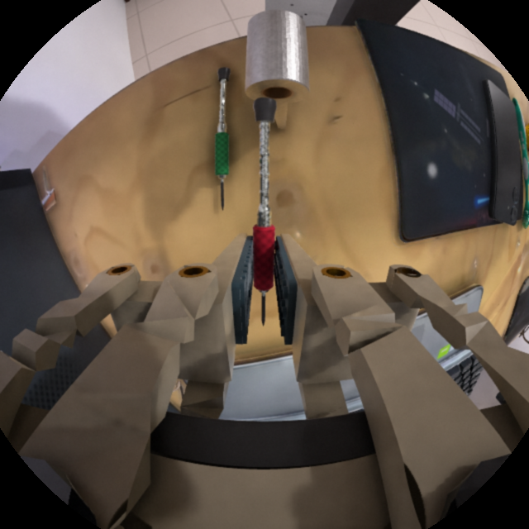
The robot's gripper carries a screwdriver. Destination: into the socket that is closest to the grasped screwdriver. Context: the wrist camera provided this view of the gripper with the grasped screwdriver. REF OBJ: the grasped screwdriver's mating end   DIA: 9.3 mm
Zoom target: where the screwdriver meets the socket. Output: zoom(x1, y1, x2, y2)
zoom(170, 40, 310, 180)
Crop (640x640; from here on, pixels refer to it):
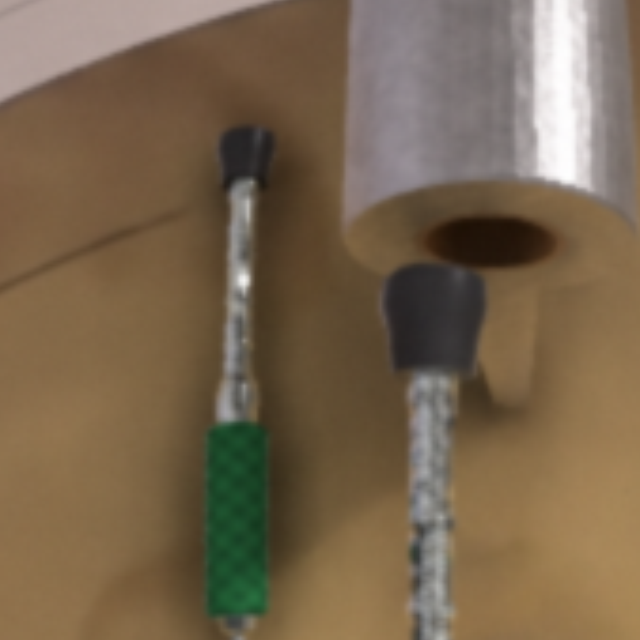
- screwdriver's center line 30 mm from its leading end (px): (431,588)
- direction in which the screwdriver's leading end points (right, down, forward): [0.01, -0.91, -0.41]
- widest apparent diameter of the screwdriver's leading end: 104 px
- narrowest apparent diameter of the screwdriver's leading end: 32 px
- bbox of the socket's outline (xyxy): [424, 216, 557, 267]
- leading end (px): (434,275)

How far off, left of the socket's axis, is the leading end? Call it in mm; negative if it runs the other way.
+5.1

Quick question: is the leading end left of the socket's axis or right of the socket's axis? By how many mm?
left, 5.1 mm
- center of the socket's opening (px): (490,243)

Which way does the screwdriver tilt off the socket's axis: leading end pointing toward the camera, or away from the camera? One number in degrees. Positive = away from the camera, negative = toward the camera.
-4
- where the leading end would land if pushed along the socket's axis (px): (434,224)

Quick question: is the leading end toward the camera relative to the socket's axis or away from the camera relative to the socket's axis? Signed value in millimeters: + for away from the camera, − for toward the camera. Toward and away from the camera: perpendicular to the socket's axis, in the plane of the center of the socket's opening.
-4.3

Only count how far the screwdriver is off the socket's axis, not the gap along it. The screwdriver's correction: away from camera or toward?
Away from the camera.
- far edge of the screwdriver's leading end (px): (435,291)
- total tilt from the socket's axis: 4°
